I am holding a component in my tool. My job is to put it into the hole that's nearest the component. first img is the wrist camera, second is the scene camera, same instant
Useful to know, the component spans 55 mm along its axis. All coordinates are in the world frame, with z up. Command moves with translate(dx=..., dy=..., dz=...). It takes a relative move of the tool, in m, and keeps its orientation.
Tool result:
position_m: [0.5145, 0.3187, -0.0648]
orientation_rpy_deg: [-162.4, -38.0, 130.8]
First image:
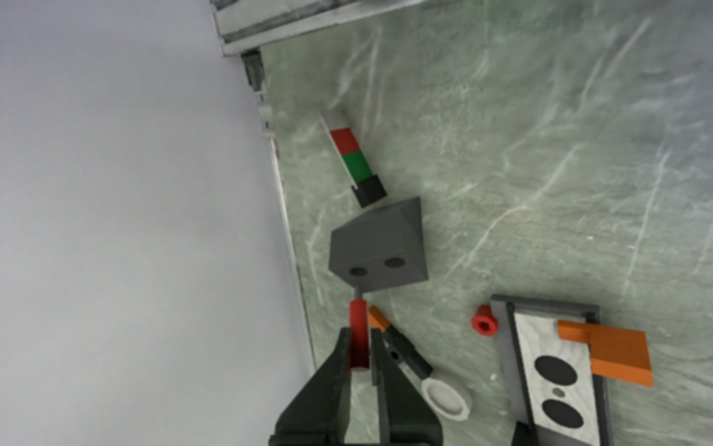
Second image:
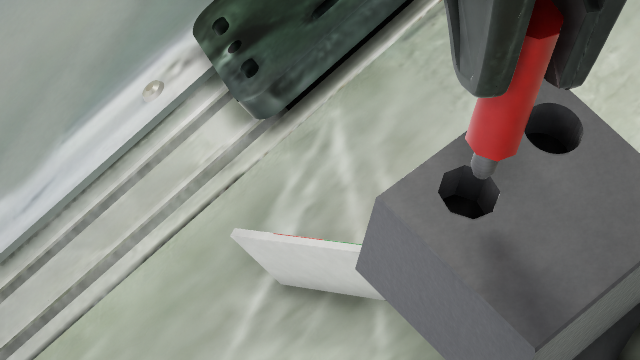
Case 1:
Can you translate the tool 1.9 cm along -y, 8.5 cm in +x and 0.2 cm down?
translate(dx=0.0850, dy=-0.0190, dz=-0.0020)
